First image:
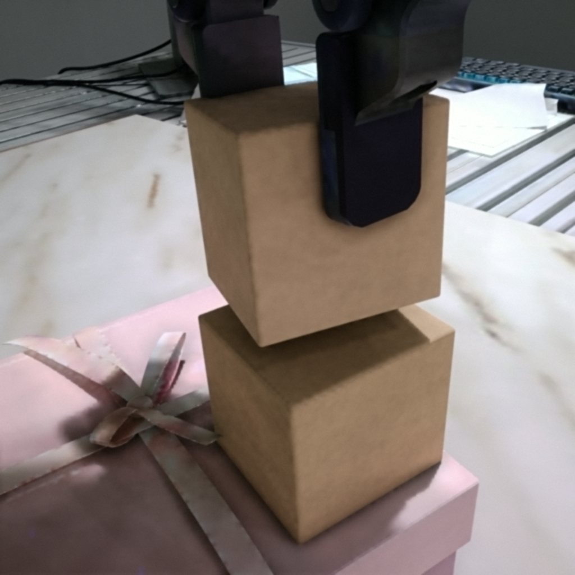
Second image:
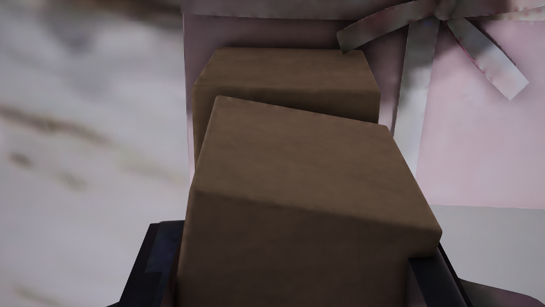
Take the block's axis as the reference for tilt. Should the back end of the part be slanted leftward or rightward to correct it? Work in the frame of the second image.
It should be slanted leftward.
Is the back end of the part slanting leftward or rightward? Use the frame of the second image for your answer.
It slants rightward.
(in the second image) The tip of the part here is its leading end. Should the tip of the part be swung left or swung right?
It should be swung right.
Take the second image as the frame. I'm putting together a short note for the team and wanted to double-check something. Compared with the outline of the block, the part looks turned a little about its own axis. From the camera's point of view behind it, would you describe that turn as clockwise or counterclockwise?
Clockwise
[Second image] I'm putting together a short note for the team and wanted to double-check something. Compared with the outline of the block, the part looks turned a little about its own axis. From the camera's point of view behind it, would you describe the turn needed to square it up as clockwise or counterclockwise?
Counterclockwise
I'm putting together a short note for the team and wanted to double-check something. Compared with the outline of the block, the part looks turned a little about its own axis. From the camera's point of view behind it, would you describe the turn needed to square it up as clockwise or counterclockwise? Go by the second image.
Counterclockwise
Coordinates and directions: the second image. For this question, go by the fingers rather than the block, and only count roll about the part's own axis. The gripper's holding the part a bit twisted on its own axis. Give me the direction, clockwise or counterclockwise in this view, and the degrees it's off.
Clockwise, 15°
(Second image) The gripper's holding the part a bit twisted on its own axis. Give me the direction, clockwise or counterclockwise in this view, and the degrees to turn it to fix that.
Counterclockwise, 15°
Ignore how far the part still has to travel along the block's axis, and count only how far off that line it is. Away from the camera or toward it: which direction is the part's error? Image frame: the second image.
Toward the camera.
